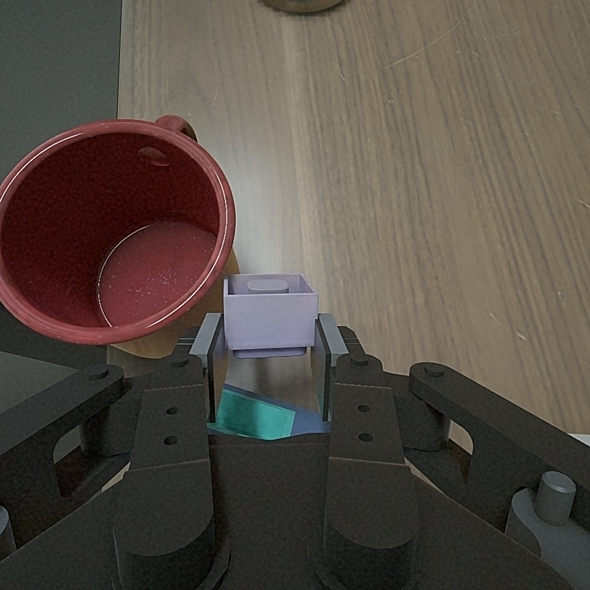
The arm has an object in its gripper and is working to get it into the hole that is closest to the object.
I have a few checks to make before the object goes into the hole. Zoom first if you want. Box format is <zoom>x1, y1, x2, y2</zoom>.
<zoom>110, 260, 350, 500</zoom>
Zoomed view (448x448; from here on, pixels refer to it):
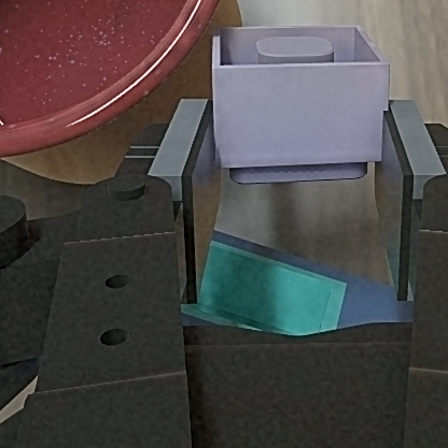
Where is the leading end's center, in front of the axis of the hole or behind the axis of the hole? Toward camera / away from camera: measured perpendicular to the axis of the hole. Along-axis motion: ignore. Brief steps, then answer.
Leading end at (294, 155), hole at (251, 289)
Gap along the axis ≈ 31.1 mm
Pushed straight in, it lands at (254, 294)
Its miss has a component of 4.2 px toward the viewer
Scale that way ≈ 2.0 px/mm
Offset = 4.2 / 2.0 = 2.1 mm
Final answer: In front
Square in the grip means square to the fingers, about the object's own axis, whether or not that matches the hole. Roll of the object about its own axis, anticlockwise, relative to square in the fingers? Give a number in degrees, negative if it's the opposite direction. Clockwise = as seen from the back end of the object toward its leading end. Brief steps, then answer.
Across its leading end, its midline runs from (229, 158) to (358, 153)
Square in the fingers, that would run from (229, 156) to (359, 155)
So it's rolled about 6° anticlockwise
Final answer: +6
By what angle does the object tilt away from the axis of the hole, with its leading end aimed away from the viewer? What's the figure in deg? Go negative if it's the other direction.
+9
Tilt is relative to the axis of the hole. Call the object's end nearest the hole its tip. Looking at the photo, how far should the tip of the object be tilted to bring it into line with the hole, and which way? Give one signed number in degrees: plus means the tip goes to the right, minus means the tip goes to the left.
-15°
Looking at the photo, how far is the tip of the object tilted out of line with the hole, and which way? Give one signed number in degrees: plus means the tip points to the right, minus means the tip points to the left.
15°
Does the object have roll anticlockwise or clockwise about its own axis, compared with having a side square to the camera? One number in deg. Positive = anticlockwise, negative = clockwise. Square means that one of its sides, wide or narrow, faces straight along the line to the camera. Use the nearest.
+5
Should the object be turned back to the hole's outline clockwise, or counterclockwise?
clockwise
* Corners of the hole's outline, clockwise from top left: (200, 241), (332, 284), (315, 347), (153, 295)
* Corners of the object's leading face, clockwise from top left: (228, 135), (348, 130), (370, 179), (229, 186)
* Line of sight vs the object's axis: 68 degrees
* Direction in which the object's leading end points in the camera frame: [-0.02, 0.96, 0.27]
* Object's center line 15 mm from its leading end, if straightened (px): (314, 86)
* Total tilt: 18 degrees
